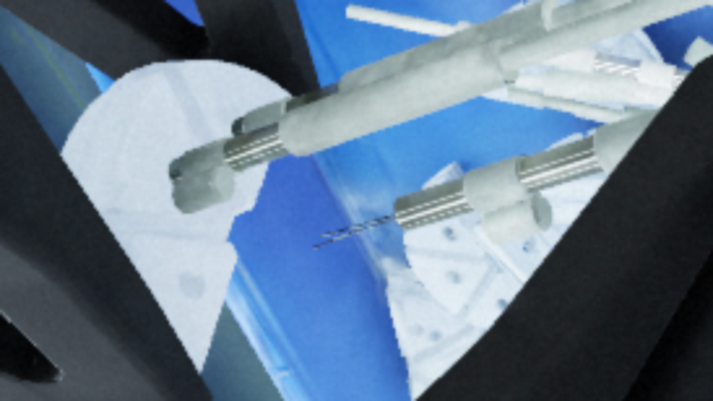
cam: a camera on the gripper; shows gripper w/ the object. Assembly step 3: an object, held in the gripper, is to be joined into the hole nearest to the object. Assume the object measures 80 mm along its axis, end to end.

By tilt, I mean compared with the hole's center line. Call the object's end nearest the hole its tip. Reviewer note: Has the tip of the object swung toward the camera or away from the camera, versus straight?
The tip has swung 4° toward the camera.
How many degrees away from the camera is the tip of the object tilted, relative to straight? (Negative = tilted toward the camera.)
-4°
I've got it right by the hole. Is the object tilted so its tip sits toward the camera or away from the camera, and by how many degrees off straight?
Tip toward the camera, 4°
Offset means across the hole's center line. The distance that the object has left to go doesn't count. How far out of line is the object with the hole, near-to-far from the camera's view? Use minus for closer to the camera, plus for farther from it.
+1.6 mm
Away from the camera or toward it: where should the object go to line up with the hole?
Toward it
